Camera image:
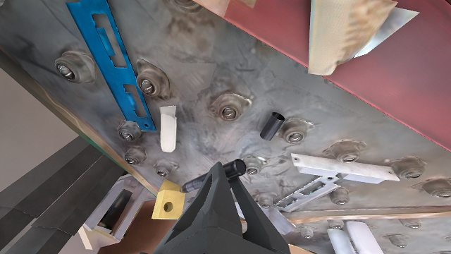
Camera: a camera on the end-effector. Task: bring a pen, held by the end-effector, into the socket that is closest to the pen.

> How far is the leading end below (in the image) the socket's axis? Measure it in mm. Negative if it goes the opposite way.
-16

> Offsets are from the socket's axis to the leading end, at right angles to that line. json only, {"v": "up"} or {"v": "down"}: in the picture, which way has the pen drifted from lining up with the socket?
{"v": "up"}

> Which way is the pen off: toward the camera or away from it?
Away from the camera, 15 mm.
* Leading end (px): [180, 190]
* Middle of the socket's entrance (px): [168, 206]
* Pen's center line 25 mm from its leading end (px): [186, 188]
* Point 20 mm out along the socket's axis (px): [173, 205]
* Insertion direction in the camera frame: [-0.59, 0.45, 0.67]

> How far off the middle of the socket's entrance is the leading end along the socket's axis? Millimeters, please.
Hard to tell at this size: roughly 13 to 40 mm. A closer look would settle it.
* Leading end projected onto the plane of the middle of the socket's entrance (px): [176, 192]
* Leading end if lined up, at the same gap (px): [172, 205]
